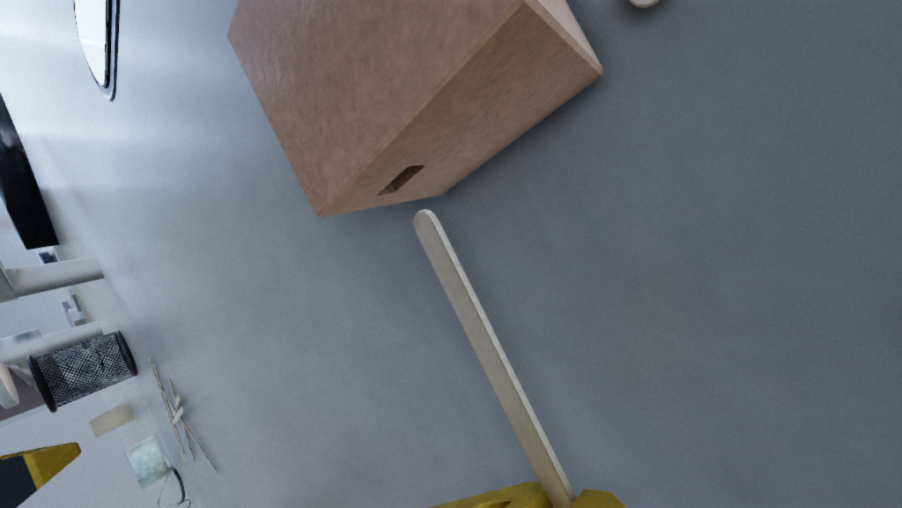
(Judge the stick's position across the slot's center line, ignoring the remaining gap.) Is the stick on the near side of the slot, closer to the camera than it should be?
Yes
